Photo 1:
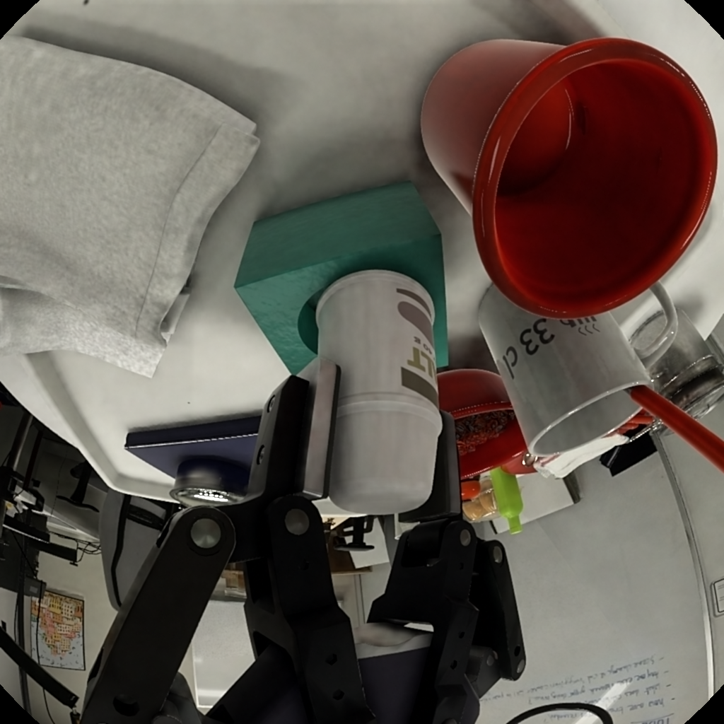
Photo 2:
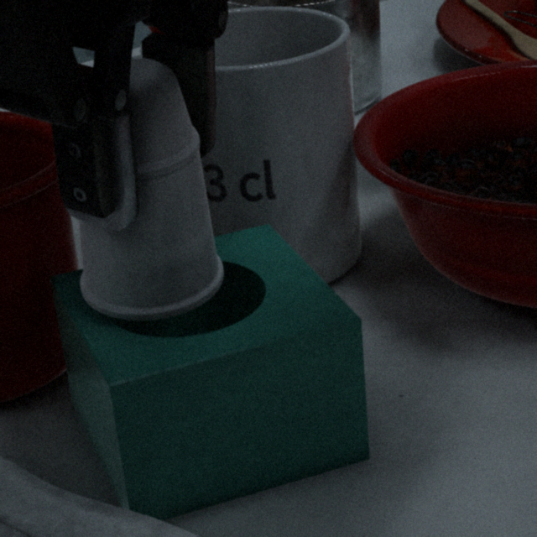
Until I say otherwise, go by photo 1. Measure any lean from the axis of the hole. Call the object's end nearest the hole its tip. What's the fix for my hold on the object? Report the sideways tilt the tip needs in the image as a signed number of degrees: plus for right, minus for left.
-6°
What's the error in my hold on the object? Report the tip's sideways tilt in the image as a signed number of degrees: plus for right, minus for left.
6°
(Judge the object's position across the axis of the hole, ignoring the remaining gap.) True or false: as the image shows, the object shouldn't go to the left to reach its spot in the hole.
False
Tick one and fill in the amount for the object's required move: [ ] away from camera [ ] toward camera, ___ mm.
Away from camera, 8.8 mm
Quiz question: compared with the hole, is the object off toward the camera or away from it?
Toward it
